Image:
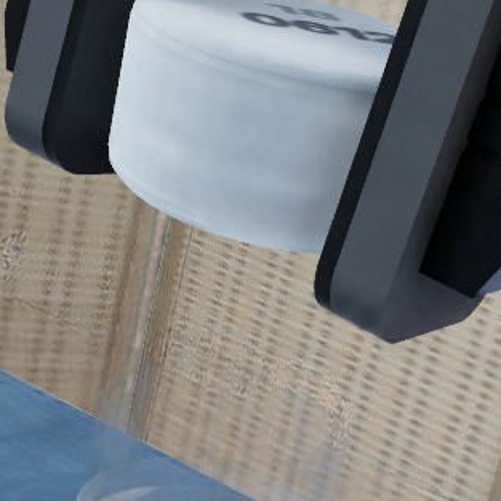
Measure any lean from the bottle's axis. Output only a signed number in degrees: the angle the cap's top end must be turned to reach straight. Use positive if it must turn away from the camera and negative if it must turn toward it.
7

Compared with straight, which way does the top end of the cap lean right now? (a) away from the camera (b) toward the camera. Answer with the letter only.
b

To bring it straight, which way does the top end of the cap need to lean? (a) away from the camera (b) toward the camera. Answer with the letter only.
a
